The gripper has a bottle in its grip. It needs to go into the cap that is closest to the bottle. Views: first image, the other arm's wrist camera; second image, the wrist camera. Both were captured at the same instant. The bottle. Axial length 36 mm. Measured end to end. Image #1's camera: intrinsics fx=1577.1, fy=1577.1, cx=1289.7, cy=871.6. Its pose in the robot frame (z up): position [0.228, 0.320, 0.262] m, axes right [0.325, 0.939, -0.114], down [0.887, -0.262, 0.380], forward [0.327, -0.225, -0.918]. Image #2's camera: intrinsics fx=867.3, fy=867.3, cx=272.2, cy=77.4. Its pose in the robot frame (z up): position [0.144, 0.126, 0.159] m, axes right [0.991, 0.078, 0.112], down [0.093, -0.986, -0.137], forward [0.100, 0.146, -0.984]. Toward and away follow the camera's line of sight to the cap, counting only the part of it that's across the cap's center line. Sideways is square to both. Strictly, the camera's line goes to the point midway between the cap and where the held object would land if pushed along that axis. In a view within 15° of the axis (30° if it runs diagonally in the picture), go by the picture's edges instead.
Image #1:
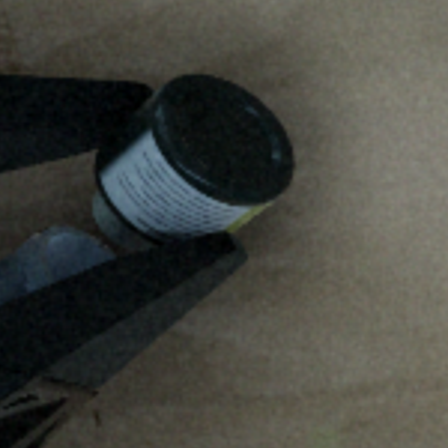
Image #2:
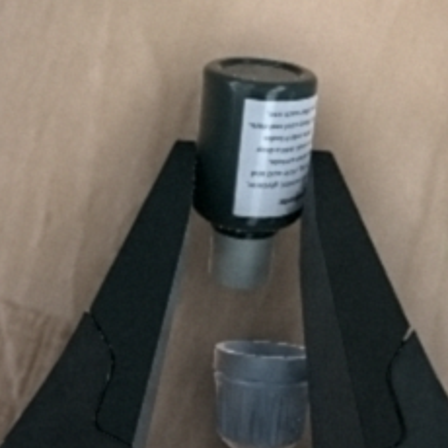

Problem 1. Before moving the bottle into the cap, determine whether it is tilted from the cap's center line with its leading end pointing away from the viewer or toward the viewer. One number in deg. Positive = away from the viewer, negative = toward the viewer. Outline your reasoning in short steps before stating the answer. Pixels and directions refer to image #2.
If it were straight, the bottle would be seen about 86° from end-on
It's seen about 63° from end-on
Its rear end leans 86 - 63 = 23° toward the viewer, so its leading end points away from the viewer
Answer: 23
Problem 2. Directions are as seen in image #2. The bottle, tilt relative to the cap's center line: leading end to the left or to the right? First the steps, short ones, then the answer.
Leading end at (239, 273)
30 mm back along its center line: (257, 104)
If it were straight, that would be at (254, 98)
The difference has a component of 4.8 px to the right
At about 5.94 px/mm, that's 4.8 / 5.94 = 0.8 mm
Its rear end leans asin(0.8 / 30) = 2° that way, so its leading end points to the left
Answer: Left
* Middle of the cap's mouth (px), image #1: (91, 278)
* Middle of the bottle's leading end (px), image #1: (131, 218)
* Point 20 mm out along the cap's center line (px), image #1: (185, 235)
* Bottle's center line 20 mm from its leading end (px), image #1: (184, 174)
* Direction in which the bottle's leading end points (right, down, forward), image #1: [-0.82, 0.11, 0.56]
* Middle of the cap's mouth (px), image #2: (266, 349)
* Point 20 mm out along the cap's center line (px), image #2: (275, 228)
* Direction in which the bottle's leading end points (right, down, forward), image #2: [-0.10, 0.96, 0.24]
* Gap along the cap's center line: 12.1 mm
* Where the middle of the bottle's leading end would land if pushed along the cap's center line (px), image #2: (233, 346)
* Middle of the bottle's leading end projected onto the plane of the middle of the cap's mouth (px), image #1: (74, 244)
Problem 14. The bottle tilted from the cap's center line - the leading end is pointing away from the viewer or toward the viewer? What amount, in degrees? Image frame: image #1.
22° away
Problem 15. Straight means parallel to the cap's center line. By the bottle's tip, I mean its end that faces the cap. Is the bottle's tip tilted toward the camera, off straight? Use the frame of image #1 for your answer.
No.
